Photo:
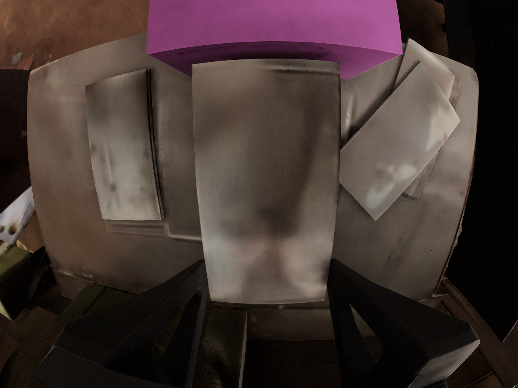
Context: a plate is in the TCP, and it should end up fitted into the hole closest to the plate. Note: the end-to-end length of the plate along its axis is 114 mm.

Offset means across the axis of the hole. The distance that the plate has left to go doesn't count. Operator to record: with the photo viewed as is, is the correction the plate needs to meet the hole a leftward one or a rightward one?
Leftward
